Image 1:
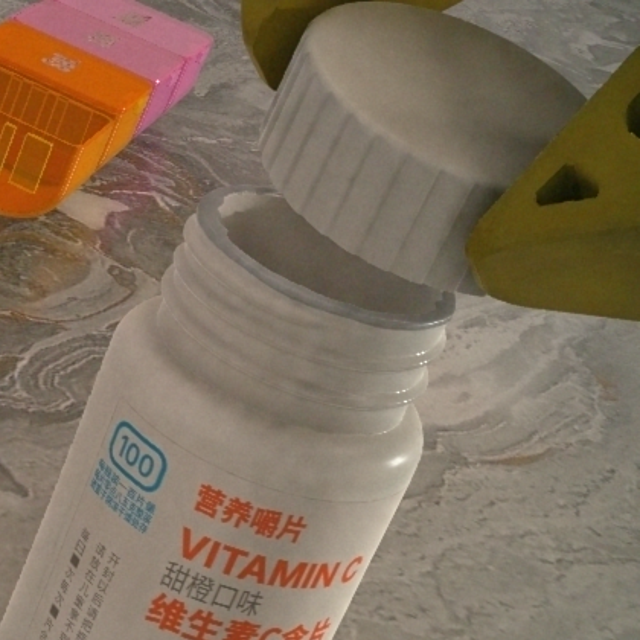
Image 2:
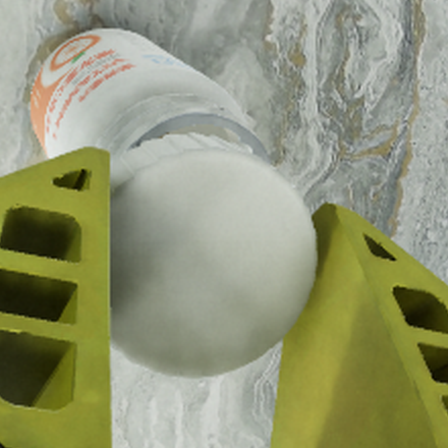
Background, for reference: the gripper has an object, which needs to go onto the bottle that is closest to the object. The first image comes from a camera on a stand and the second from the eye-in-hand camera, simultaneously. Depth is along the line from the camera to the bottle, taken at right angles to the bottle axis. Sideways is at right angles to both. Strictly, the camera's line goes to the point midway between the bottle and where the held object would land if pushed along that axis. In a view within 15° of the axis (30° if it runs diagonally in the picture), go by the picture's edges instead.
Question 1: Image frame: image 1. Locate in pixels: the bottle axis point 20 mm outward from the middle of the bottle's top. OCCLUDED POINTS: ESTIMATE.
(390, 110)
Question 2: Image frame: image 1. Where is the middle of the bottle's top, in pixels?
(329, 250)
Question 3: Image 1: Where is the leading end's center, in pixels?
(412, 190)
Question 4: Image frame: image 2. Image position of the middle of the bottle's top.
(193, 200)
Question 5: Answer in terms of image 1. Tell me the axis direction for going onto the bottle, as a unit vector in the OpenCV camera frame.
[-0.32, 0.84, 0.43]
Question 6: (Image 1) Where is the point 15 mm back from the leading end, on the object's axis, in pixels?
(461, 92)
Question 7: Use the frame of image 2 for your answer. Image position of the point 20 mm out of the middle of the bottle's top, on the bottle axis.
(232, 243)
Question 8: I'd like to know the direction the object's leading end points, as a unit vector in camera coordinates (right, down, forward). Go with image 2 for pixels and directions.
[-0.27, -0.34, 0.90]
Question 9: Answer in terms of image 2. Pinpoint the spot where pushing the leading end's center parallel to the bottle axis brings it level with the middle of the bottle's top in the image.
(165, 220)
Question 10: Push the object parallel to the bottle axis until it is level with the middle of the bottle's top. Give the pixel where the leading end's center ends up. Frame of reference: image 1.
(378, 266)
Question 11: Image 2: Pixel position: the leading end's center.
(184, 244)
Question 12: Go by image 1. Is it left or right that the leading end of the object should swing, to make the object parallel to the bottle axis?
Right
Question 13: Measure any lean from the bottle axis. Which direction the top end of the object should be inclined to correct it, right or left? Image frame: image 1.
It should be inclined to the left.
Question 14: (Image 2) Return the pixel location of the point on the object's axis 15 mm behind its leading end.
(205, 269)
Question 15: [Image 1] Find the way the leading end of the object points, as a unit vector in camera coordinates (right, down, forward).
[-0.30, 0.74, 0.60]
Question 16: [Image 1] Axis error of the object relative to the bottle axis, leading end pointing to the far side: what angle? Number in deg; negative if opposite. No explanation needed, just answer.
11
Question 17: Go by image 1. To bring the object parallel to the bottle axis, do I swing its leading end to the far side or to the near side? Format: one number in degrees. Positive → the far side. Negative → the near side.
-11
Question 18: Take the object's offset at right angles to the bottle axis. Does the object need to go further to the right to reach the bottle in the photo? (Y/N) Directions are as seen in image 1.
N
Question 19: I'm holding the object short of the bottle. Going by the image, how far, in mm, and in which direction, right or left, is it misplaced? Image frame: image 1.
6.5 mm, right
